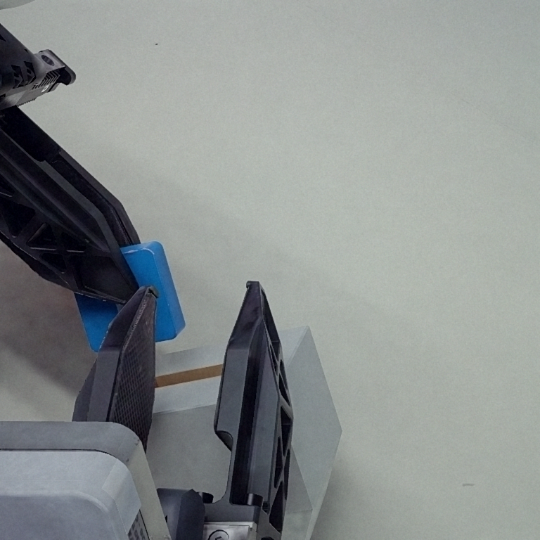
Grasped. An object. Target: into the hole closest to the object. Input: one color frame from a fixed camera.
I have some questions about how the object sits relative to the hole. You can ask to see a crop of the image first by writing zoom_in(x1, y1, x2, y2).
zoom_in(10, 250, 300, 540)
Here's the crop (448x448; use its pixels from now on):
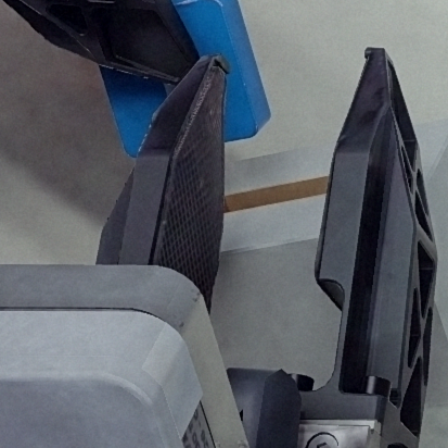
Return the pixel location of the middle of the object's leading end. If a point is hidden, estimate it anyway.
(200, 141)
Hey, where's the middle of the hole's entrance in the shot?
(285, 192)
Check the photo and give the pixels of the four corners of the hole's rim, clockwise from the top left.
(224, 196), (361, 169), (349, 189), (209, 216)
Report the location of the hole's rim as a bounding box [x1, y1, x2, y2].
[209, 169, 361, 216]
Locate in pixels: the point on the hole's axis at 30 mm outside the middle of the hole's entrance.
(241, 65)
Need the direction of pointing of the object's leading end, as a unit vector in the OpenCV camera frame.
[0.26, 0.94, 0.22]
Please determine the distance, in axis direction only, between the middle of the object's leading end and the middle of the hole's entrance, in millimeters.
14
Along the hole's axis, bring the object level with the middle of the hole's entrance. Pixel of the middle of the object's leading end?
(221, 199)
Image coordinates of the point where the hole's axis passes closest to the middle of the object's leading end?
(264, 134)
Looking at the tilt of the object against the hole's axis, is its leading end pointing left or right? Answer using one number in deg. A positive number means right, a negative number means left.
-3.0
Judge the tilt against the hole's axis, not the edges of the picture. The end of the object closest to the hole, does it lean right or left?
It leans left.
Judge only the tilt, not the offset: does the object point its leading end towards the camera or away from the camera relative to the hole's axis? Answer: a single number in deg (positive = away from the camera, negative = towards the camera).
-3.2
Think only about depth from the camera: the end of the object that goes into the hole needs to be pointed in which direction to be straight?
Away from the camera
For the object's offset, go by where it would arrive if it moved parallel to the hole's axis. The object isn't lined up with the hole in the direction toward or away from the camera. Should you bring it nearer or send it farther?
Nearer
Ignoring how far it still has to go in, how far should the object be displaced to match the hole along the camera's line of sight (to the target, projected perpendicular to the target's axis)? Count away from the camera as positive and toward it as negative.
-10 mm
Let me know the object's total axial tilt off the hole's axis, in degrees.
4.4
